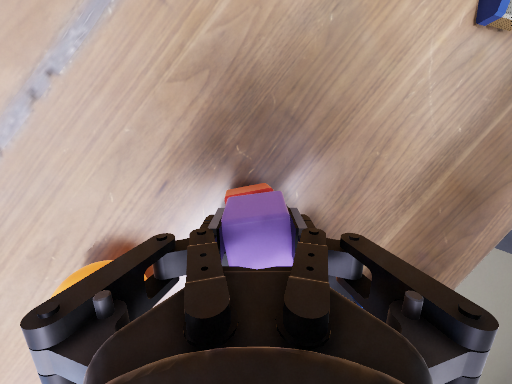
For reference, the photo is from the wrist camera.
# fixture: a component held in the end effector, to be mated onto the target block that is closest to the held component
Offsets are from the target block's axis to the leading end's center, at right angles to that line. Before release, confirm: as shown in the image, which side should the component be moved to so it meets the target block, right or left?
Left

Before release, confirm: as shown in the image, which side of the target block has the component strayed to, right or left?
Right

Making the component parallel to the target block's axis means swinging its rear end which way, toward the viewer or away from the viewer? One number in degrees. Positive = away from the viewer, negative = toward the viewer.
-10

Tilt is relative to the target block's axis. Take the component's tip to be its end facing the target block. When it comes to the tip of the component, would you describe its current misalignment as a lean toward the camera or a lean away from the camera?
Toward

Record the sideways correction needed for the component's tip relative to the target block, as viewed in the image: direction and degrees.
Left, 9°

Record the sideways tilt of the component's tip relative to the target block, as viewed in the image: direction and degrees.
Right, 9°

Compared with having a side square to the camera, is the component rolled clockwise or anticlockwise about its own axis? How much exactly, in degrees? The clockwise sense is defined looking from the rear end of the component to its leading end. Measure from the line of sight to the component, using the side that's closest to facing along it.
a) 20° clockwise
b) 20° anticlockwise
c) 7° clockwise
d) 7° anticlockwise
d

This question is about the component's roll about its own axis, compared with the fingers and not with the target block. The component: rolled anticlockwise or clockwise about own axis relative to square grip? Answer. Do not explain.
Anticlockwise

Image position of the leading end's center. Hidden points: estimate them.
(258, 217)

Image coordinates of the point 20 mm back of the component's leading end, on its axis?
(258, 230)

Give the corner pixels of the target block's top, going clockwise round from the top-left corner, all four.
(224, 197), (272, 187), (280, 233), (234, 244)

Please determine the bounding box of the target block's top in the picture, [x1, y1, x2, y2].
[224, 187, 280, 244]

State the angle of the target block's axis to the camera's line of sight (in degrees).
15

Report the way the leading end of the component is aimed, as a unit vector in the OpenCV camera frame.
[0.00, -0.35, 0.94]

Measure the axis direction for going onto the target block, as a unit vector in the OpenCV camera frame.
[-0.09, -0.15, 0.99]

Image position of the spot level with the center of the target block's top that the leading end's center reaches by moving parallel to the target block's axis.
(256, 213)

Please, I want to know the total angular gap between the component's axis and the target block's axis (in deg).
13
